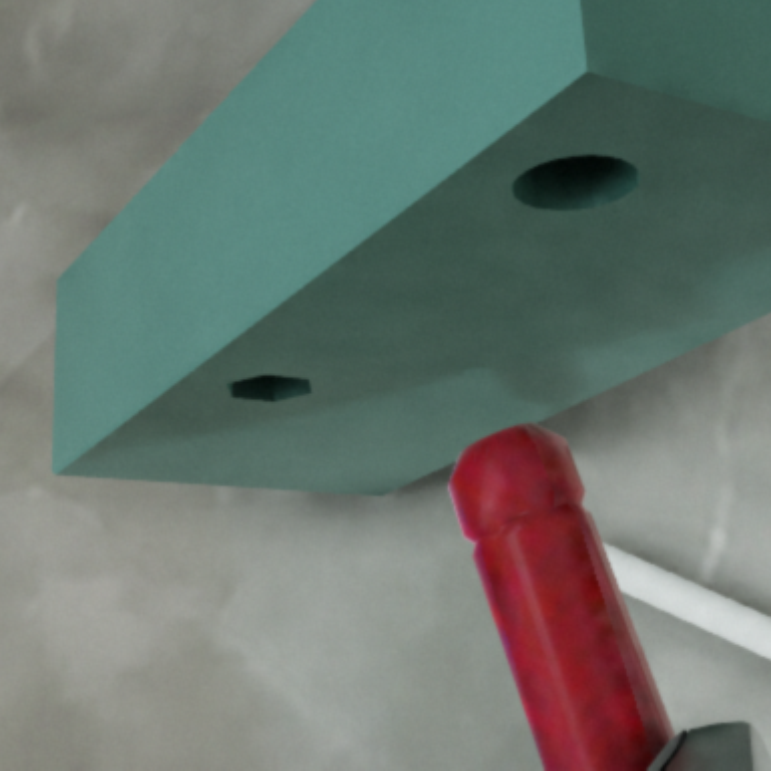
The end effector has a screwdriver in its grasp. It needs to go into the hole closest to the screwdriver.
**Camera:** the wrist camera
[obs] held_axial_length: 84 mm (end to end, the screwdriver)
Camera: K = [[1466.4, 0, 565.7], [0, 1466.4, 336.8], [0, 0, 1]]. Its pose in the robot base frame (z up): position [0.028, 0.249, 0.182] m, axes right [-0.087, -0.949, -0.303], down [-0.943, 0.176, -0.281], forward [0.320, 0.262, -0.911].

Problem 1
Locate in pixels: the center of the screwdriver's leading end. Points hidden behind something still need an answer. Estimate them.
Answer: [496, 433]
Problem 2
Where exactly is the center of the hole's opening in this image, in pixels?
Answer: [576, 184]
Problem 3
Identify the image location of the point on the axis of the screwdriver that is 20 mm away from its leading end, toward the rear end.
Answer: [606, 736]
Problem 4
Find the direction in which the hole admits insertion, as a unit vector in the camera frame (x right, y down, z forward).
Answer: [-0.09, -0.94, 0.32]
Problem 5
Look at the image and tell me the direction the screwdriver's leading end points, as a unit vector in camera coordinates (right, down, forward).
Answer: [-0.34, -0.90, 0.26]
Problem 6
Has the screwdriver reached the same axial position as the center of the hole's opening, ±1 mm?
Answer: No
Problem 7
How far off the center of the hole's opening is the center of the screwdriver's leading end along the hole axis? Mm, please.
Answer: 21 mm
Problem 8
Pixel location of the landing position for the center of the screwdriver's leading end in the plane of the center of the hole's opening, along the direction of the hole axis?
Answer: [474, 134]
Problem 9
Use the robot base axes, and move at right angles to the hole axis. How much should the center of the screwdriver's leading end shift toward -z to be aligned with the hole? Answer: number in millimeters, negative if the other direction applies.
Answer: 11
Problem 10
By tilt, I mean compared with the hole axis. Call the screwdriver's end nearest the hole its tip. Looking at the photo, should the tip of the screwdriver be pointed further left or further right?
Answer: It should be pointed further right.
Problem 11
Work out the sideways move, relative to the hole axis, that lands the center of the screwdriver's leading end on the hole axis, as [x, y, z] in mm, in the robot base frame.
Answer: [0.0, -3.9, -11.2]
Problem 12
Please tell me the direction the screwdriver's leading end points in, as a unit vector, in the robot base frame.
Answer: [0.96, 0.24, 0.13]
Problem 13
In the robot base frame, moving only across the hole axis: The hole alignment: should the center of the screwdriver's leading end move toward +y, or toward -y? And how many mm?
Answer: -y, 4 mm
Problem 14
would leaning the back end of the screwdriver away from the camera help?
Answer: no
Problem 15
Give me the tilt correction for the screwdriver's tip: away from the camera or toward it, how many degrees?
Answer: Away from the camera, 3°
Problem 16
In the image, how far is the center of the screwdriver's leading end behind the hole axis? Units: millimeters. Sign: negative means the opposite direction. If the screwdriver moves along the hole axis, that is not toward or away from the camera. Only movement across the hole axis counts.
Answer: -10
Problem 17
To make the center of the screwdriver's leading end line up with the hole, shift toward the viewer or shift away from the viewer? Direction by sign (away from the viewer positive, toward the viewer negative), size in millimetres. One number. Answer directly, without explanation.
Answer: 10
